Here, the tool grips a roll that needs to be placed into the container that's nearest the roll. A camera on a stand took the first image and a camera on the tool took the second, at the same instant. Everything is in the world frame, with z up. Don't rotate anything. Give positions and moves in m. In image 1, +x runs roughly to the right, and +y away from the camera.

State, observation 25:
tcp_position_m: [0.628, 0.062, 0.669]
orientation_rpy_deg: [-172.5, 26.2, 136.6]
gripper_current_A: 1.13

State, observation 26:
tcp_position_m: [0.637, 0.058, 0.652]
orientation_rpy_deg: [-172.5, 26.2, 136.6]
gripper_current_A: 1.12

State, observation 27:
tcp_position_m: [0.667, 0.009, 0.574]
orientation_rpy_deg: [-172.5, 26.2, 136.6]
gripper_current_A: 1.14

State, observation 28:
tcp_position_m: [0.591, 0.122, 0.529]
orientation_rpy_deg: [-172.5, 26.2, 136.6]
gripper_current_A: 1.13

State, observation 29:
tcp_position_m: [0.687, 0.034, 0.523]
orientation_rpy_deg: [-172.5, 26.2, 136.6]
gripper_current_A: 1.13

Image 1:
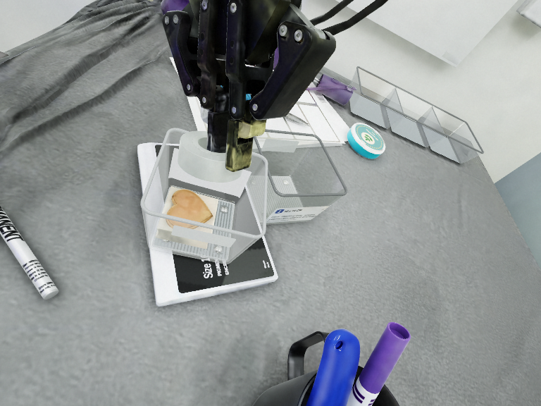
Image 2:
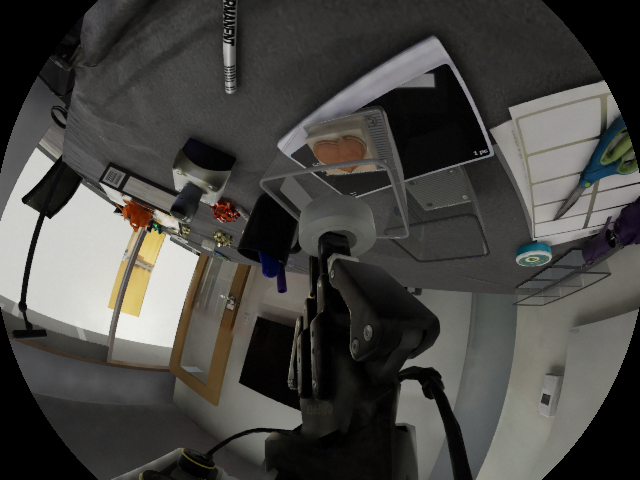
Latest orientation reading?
[-172.5, 26.2, 136.6]

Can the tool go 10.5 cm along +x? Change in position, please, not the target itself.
[0.105, 0.000, 0.000]

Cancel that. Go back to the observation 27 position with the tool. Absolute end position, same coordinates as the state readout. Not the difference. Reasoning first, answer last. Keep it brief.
Now at [0.687, 0.034, 0.523]
Move by [-0.020, -0.025, 0.051]
x: 0.687 - 0.020 = 0.667
y: 0.034 - 0.025 = 0.009
z: 0.523 + 0.051 = 0.574
Answer: [0.667, 0.009, 0.574]
